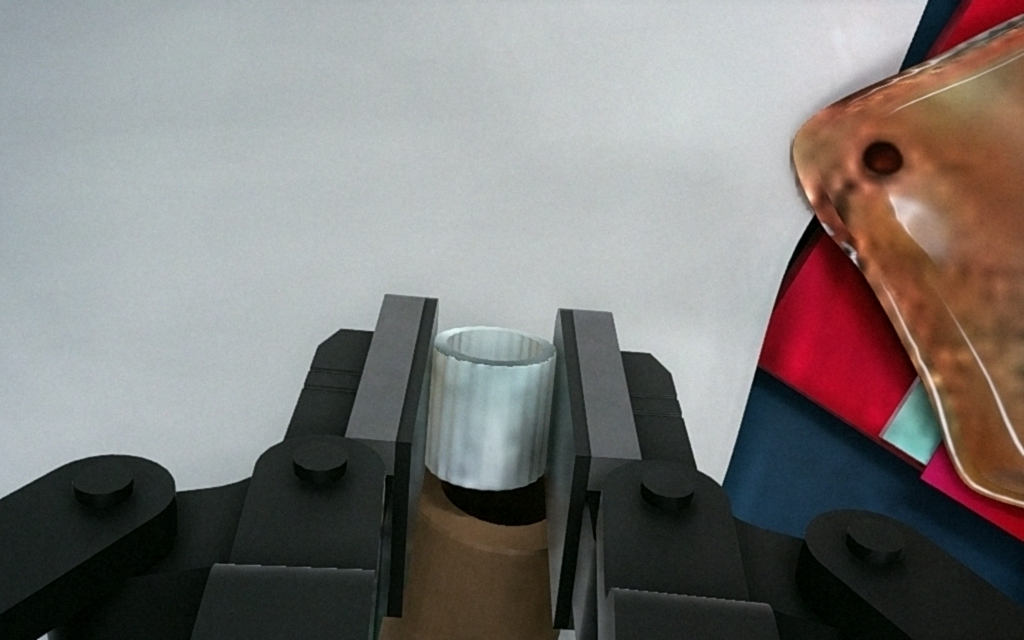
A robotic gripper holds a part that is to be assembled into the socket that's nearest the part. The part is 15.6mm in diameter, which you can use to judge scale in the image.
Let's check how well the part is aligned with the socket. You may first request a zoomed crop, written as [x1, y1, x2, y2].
[240, 220, 660, 640]
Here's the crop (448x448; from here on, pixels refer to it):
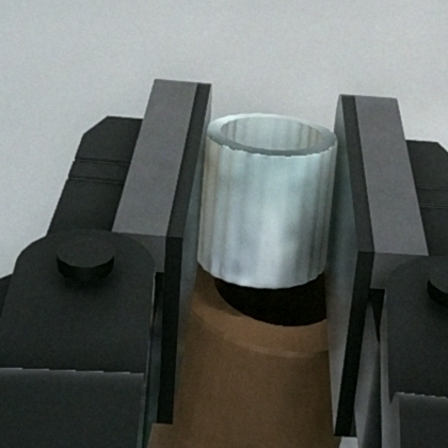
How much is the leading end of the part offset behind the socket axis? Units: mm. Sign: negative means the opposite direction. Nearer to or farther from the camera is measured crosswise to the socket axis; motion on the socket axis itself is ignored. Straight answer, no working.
-7.3
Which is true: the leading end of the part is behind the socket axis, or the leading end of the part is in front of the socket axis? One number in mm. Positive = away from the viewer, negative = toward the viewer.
-7.3
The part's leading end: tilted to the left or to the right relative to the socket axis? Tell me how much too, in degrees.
8 deg right
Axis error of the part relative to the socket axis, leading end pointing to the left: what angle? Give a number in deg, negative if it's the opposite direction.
-8
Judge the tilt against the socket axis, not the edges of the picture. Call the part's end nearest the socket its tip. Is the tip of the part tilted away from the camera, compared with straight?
No
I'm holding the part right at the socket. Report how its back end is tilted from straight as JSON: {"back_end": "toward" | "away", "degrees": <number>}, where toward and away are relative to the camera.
{"back_end": "away", "degrees": 9}
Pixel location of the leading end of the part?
(260, 263)
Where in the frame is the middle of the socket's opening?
(276, 286)
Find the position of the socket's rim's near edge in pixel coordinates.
(268, 323)
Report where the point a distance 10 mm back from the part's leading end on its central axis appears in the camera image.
(267, 185)
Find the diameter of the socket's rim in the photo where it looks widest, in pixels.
128
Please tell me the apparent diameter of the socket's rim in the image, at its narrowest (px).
72
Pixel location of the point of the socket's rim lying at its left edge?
(214, 271)
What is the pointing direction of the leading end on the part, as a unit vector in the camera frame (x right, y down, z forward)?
[-0.09, 0.95, 0.29]
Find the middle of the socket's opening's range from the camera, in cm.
16.3 cm
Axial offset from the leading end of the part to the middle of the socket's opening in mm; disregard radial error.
7.7 mm
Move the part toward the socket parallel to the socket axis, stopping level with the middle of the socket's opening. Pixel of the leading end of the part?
(248, 314)
